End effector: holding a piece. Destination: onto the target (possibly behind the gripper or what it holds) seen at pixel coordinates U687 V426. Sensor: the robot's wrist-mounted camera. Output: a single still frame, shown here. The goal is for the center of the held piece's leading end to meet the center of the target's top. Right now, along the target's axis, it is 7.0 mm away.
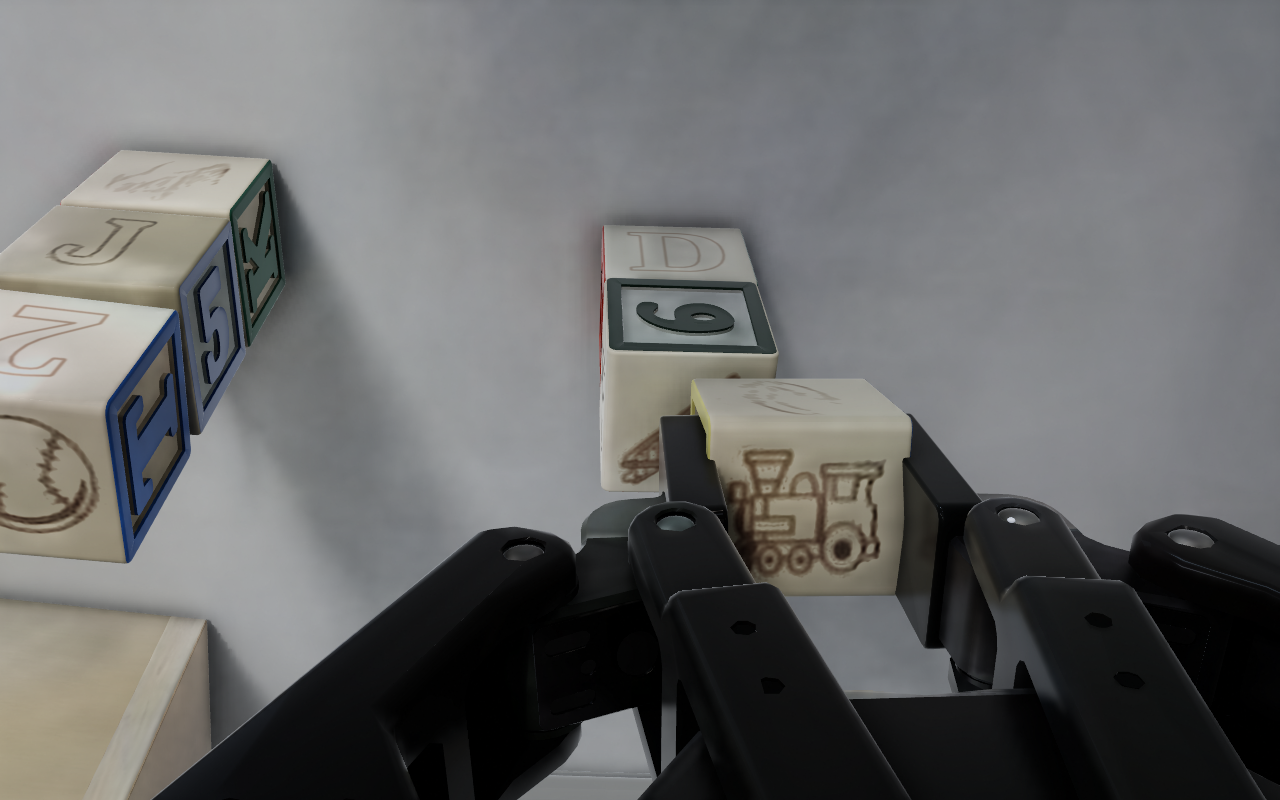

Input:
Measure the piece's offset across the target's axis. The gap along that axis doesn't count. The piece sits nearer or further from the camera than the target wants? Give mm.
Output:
Further, 5 mm.

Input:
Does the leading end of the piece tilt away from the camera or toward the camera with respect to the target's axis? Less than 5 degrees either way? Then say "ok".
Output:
Away

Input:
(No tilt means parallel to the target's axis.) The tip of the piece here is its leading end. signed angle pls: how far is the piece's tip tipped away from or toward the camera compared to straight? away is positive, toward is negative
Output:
+18°

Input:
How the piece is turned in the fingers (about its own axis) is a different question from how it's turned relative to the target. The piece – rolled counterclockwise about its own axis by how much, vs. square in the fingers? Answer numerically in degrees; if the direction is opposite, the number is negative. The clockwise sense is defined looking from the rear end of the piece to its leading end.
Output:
-1

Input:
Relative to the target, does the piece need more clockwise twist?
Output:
Yes.

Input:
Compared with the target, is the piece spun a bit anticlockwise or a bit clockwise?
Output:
anticlockwise

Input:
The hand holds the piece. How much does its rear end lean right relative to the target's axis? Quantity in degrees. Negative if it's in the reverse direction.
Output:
4

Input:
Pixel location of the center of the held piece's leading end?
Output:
(774, 455)

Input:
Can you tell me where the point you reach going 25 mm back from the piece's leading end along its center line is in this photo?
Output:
(802, 502)

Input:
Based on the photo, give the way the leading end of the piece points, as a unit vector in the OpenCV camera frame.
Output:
[-0.04, -0.23, 0.97]

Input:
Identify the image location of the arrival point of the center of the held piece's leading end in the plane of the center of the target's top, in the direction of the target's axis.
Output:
(768, 433)
